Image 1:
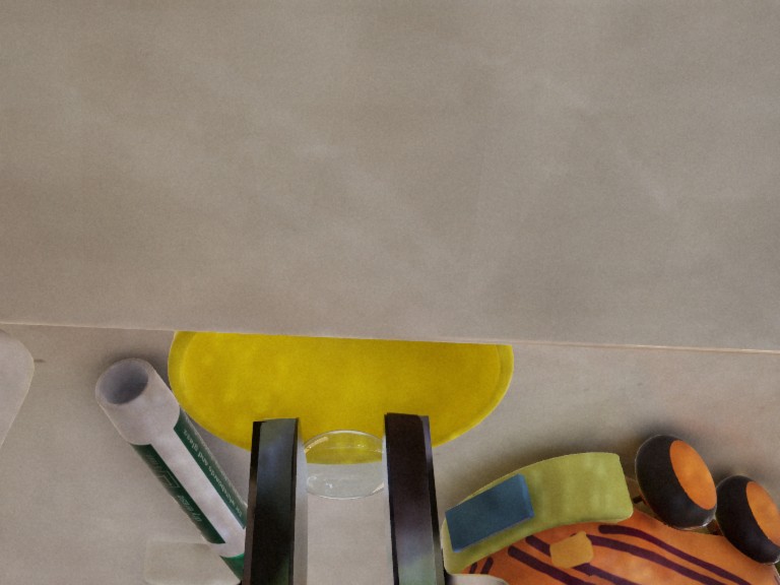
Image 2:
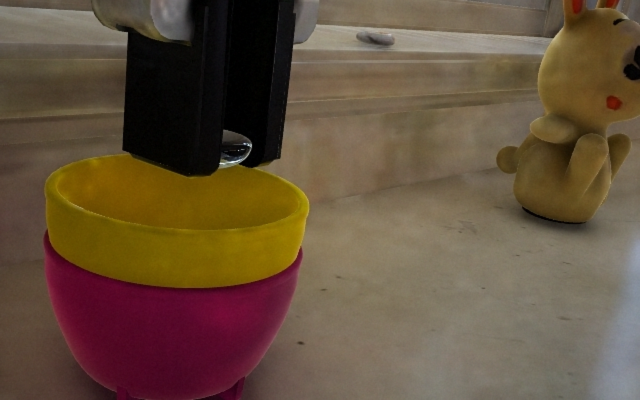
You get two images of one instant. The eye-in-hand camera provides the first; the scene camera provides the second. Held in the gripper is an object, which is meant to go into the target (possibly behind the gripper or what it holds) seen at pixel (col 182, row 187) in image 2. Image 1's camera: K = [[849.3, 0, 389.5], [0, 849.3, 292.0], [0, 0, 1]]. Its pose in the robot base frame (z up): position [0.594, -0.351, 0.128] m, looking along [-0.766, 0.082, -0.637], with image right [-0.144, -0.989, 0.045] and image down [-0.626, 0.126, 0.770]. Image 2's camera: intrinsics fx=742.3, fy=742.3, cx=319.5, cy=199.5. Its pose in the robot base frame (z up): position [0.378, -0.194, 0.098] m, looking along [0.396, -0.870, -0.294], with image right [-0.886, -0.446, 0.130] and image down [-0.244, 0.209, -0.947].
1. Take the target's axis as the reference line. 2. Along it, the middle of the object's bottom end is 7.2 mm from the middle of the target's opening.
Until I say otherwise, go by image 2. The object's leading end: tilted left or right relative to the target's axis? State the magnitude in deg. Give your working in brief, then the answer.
Leading end at x=208, y=165
10 mm back along its center line: x=211, y=120
If it were straight, that would be at x=212, y=120
The difference has a component of 0.7 px left
At about 4.67 px/mm, that's 0.7 / 4.67 = 0.1 mm
Its rear end leans asin(0.1 / 10) = 1° that way, so its leading end points right
Final answer: 1° right
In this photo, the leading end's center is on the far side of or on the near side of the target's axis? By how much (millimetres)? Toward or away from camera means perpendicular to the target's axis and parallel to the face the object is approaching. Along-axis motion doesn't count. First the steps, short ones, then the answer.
Image 2: leading end at x=208, y=165, target at x=182, y=187
Image 1: leading end at x=344, y=442, target at x=343, y=383
Let g be the gap along the axis, d the offset away from image 2's camera, and s the offset to the right in image 2
s ≈ 5.4 mm
In image 2 it looks 5.3 mm out along the axis: 0.96 g + 0.3 d = 5.3
In image 1 it looks 0.0 mm across the axis (right is positive): 0.71 d + 0.71 s = 0.0
Solving: g = 7.2 mm, d = -5.4 mm
Final answer: 5.4 mm to the near side
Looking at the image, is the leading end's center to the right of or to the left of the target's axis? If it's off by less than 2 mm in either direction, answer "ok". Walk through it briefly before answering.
Leading end at x=208, y=165, target at x=182, y=187
Gap along the axis ≈ 7.2 mm
Pushed straight in, it lands at x=205, y=196
Its miss has a component of 24.2 px right
Scale that way ≈ 4.49 px/mm
Offset = 24.2 / 4.49 = 5.4 mm
Final answer: Right
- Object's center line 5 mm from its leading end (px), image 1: x=344, y=468
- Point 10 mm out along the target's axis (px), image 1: x=343, y=434
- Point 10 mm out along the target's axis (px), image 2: x=185, y=145
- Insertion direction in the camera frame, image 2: [-0.13, 0.95, 0.29]
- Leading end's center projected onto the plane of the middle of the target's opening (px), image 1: x=343, y=407
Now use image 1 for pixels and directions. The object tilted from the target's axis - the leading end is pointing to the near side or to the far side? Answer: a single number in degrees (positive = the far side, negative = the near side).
1
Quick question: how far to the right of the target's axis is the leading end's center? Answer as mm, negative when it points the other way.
0.0
